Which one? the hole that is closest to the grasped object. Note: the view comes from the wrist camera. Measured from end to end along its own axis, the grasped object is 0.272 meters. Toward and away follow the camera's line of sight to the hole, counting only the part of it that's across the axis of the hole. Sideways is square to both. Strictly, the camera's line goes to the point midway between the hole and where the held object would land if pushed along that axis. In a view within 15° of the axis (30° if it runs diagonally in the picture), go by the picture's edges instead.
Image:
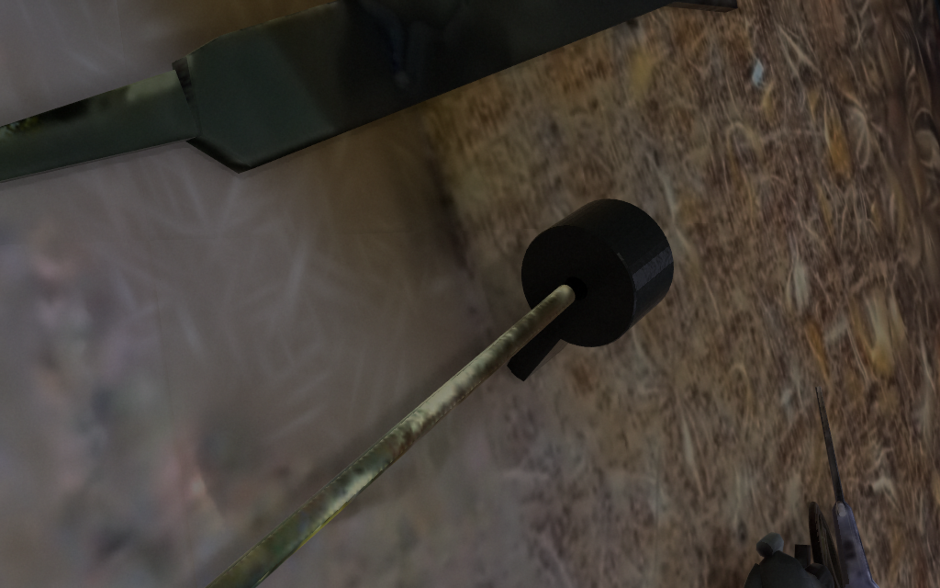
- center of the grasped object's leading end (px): (566, 294)
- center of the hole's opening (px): (575, 288)

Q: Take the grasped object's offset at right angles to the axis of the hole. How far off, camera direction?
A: 1.6 mm too far from the camera.

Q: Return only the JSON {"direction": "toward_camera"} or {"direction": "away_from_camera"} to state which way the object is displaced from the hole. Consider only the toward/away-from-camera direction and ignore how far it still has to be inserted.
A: {"direction": "away_from_camera"}

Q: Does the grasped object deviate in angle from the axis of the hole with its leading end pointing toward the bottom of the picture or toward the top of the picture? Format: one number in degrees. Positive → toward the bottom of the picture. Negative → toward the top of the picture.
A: 0
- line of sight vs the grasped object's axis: 42°
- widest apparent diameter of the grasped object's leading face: 21 px
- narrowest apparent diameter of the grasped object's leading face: 15 px
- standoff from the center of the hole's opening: 1.9 mm
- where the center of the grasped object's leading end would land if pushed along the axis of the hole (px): (570, 291)

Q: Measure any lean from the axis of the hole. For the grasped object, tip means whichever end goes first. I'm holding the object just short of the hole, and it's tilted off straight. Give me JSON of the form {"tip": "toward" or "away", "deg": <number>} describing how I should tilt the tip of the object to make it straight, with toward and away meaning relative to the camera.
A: {"tip": "away", "deg": 4}

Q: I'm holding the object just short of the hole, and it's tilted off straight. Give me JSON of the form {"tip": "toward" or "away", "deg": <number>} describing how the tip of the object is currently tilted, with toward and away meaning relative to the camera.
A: {"tip": "toward", "deg": 4}
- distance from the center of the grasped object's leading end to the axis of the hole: 1.6 mm
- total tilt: 4°
